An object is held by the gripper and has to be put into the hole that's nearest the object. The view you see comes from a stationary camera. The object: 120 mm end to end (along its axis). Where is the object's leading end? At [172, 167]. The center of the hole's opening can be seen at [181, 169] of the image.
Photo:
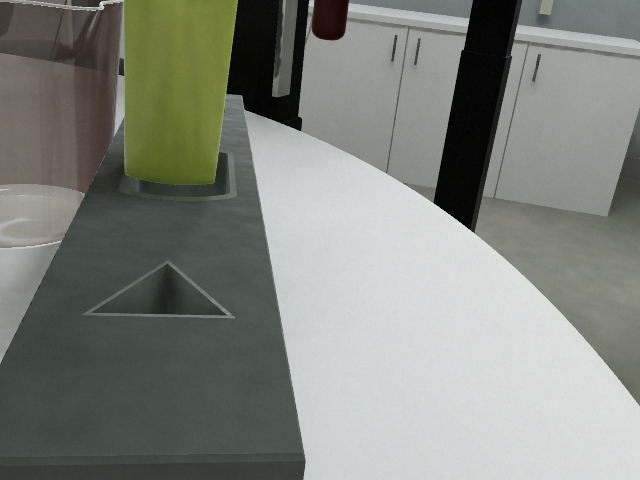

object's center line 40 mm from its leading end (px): [182, 11]
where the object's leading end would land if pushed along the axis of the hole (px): [172, 172]
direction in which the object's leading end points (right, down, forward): [-0.14, 0.93, 0.35]

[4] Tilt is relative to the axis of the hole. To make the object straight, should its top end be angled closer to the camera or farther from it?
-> It should be angled closer to the camera.

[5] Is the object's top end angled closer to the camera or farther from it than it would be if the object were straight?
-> It's angled farther from the camera.
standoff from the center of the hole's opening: 1.2 mm

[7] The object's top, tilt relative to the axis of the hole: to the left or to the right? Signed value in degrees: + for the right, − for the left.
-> 2

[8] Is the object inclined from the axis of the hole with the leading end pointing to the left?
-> yes
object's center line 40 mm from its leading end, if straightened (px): [176, 10]

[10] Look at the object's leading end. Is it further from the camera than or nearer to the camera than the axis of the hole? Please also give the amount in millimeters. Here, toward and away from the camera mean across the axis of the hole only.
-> nearer, 2.9 mm

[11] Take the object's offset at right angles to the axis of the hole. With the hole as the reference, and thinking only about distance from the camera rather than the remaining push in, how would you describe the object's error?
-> Closer to the camera than the target
